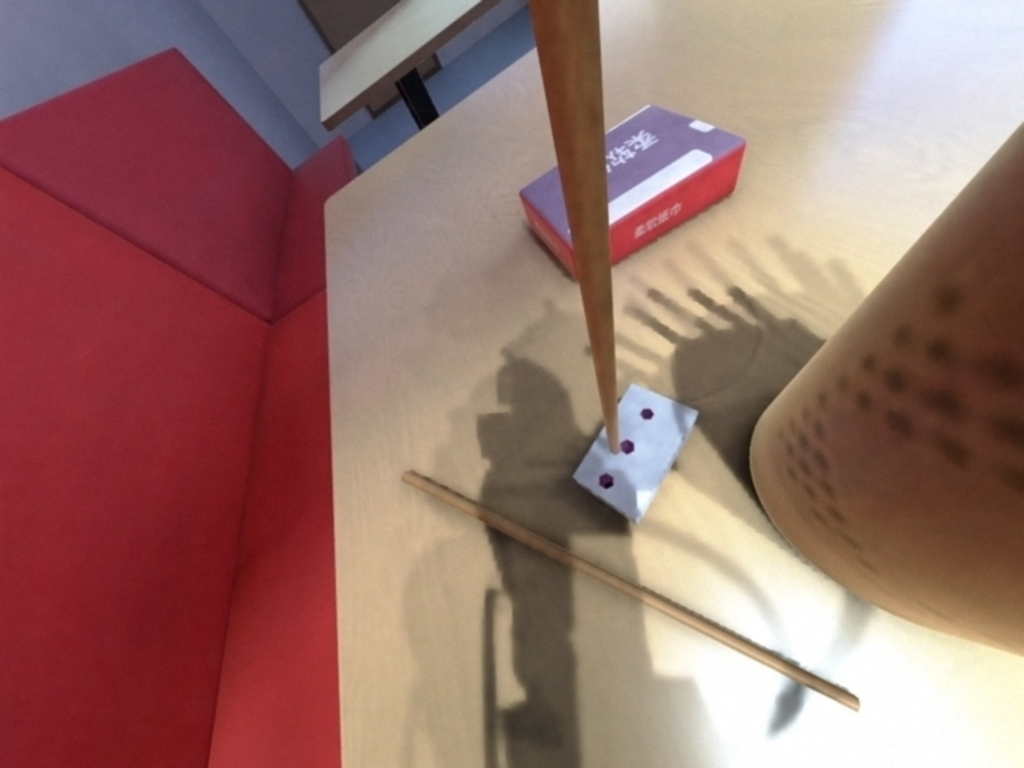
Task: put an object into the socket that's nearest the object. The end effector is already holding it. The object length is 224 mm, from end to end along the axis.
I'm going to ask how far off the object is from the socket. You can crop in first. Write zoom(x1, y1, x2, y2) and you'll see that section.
zoom(560, 400, 660, 500)
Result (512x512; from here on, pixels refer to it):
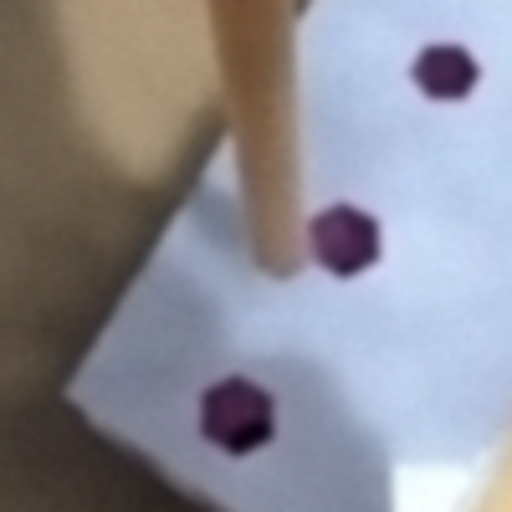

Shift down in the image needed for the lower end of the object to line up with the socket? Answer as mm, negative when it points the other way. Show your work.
Bottom at [280, 254], socket at [343, 239]
Gap along the axis ≈ 9.5 mm
Pushed straight in, it lands at [289, 282]
Its miss has a component of 37.3 px down in the image
Scale that way ≈ 11.28 px/mm
Offset = 37.3 / 11.28 = 3.3 mm
So: -3.3

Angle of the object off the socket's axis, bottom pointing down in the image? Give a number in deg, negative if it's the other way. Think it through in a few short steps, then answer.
Bottom at [280, 254]
30 mm back along its center line: [264, 115]
If it were straight, that would be at [242, 140]
The difference has a component of 22.2 px up in the image
At about 14.12 px/mm, that's 22.2 / 14.12 = 1.6 mm
Its tail end leans asin(1.6 / 30) = 3° that way, so its bottom points down in the image
So: +3

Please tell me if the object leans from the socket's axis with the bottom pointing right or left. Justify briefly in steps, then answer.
Bottom at [280, 254]
30 mm back along its center line: [264, 115]
If it were straight, that would be at [242, 140]
The difference has a component of 25.6 px right
At about 15.37 px/mm, that's 25.6 / 15.37 = 1.7 mm
Its tail end leans asin(1.7 / 30) = 3° that way, so its bottom points left
So: left

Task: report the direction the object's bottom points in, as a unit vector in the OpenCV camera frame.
[0.31, 0.49, 0.81]

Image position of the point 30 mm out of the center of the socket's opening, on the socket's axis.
[322, 130]
